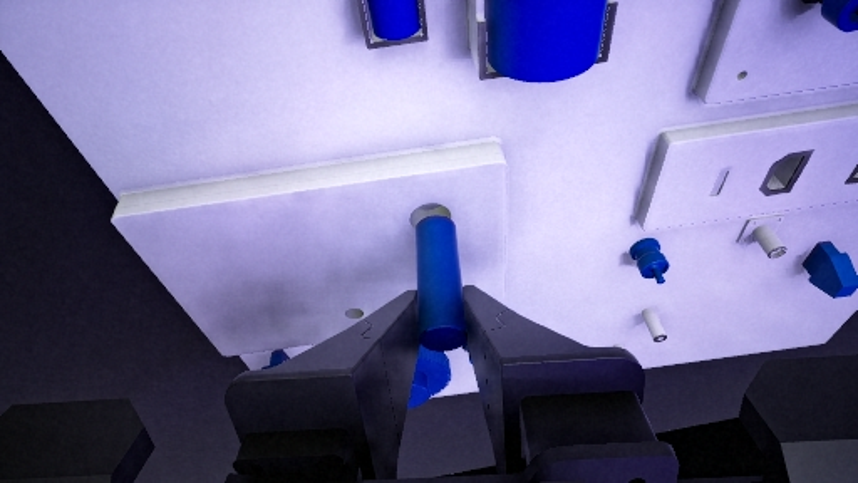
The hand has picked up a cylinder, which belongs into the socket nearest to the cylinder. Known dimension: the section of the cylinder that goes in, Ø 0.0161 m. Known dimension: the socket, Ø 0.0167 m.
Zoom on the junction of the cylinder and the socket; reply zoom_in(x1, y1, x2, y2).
zoom_in(340, 150, 550, 360)
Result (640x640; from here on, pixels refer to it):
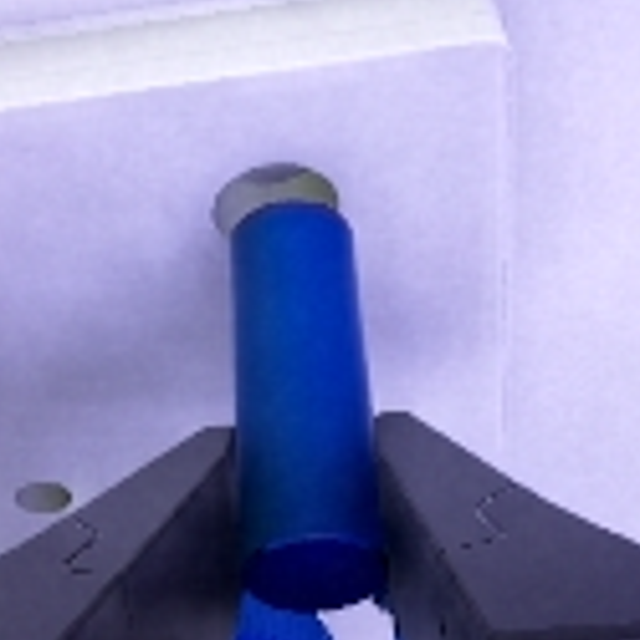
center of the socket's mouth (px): x=276, y=211
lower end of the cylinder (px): x=291, y=241
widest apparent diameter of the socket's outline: 127 px
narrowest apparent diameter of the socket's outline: 87 px
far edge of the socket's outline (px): x=282, y=253
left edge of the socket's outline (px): x=212, y=220
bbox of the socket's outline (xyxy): [212, 165, 339, 254]
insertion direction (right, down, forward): [-0.10, -0.74, 0.67]
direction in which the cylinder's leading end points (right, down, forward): [-0.04, -0.74, 0.67]
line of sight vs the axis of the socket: 45 degrees
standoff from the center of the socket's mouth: 7.9 mm
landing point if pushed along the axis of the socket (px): x=285, y=198

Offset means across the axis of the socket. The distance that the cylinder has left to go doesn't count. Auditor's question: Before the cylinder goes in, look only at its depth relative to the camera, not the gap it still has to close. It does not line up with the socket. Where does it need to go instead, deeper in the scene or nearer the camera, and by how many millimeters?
Deeper in the scene, 2.1 mm

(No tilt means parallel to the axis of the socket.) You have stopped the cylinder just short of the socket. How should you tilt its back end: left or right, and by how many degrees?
Right, 3°

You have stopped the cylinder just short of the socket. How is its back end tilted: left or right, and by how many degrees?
Left, 3°
